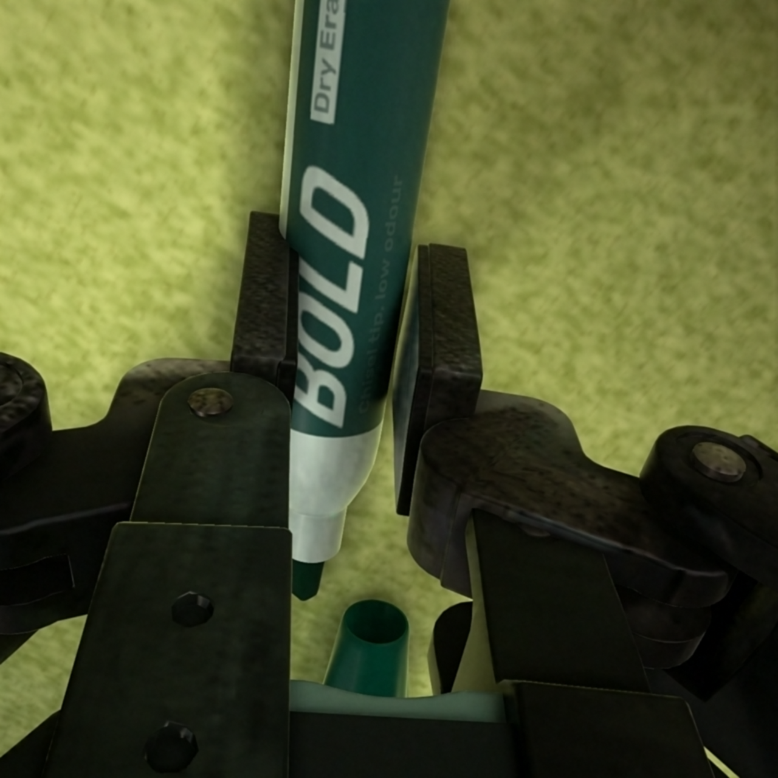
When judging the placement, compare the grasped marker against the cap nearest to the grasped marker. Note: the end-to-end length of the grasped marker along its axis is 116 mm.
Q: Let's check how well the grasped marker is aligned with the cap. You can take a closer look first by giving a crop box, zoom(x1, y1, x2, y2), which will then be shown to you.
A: zoom(100, 410, 460, 770)
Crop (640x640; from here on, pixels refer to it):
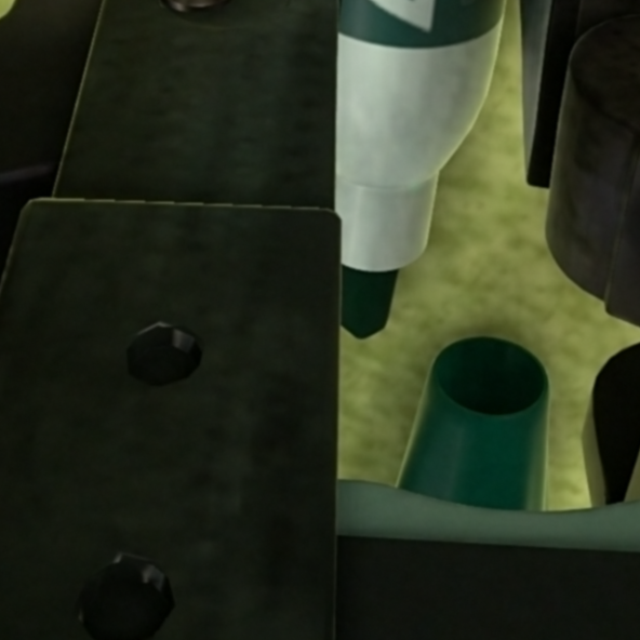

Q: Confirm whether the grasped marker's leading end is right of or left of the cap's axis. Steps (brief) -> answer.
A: Leading end at [361, 333], cap at [490, 375]
Gap along the axis ≈ 8.0 mm
Pushed straight in, it lands at [353, 398]
Its miss has a component of 132.4 px left
Scale that way ≈ 10.07 px/mm
Offset = 132.4 / 10.07 = 13.1 mm
Answer: left

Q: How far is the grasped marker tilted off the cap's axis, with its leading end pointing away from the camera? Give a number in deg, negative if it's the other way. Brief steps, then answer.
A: If it were straight, the grasped marker would be seen about 50° from end-on
It's seen about 47° from end-on
Its tail end leans 50 - 47 = 3° toward the camera, so its leading end points away from the camera
Answer: 3

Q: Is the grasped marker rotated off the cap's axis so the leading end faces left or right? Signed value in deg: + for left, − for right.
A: 0

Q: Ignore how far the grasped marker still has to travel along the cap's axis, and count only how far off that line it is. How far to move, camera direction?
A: 5.8 mm away from the camera.

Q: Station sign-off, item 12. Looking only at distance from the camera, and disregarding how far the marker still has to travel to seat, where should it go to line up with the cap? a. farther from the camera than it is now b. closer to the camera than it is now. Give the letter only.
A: a
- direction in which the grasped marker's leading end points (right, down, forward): [-0.14, 0.87, 0.47]
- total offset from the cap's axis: 14.4 mm
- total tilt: 3°
